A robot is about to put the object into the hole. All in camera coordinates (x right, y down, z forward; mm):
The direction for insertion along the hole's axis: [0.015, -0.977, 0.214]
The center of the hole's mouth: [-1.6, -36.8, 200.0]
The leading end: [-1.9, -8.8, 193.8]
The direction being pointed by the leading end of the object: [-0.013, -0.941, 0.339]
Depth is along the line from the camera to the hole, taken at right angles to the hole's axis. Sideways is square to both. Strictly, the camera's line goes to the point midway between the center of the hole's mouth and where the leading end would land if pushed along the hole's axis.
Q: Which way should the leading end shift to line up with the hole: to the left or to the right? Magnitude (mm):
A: 0 mm

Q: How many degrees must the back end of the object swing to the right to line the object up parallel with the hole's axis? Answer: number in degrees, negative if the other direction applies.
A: -1.5

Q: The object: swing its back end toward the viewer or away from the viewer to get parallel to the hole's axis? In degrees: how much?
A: 7.5° away
